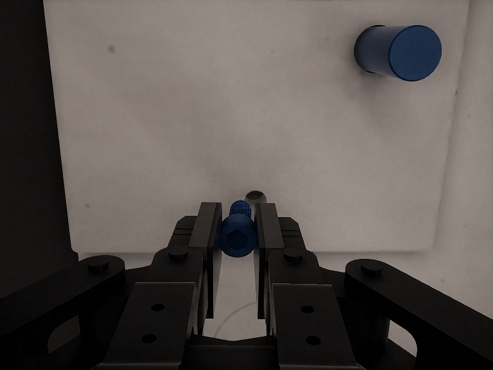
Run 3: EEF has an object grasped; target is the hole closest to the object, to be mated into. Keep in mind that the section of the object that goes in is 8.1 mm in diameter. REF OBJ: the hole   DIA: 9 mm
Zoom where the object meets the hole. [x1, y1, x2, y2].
[190, 160, 290, 260]
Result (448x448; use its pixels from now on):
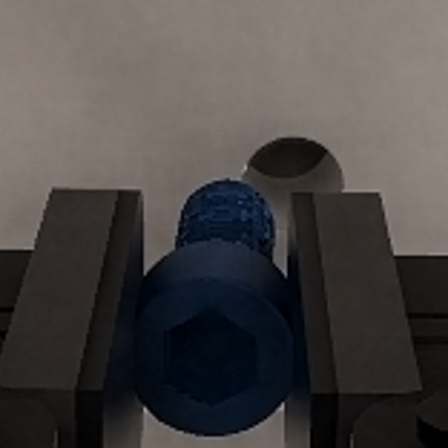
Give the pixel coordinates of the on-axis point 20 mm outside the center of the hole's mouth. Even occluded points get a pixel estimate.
[306, 271]
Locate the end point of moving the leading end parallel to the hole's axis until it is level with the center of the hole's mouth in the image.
[224, 185]
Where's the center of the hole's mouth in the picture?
[292, 185]
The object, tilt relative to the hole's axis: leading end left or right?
Right
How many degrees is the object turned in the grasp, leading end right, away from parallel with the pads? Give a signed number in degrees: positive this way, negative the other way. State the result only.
1.9
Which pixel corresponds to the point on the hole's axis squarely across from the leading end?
[298, 225]
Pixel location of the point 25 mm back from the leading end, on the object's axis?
[212, 342]
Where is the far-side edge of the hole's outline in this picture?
[297, 232]
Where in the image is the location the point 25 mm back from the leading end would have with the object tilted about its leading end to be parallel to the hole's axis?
[235, 347]
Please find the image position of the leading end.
[227, 224]
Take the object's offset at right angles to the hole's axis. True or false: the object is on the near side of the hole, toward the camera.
True
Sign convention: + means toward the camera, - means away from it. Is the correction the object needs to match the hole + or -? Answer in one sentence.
The correction is -.
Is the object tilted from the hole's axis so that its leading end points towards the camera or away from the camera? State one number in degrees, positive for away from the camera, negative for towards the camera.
1.4
